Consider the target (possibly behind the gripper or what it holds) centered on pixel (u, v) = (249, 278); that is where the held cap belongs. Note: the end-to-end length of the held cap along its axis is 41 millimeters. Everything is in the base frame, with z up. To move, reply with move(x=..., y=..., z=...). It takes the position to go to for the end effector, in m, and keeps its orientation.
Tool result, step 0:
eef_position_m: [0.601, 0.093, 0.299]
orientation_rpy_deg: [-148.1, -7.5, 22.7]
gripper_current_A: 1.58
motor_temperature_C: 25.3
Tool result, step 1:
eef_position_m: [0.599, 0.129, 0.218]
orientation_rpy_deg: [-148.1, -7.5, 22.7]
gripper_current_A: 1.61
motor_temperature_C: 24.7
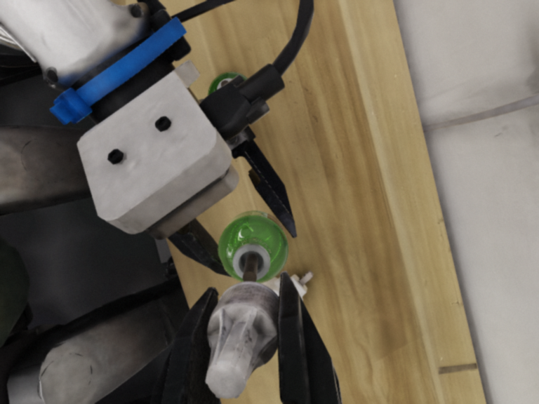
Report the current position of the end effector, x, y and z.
[0.599, 0.129, 0.218]

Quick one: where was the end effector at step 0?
[0.601, 0.093, 0.299]
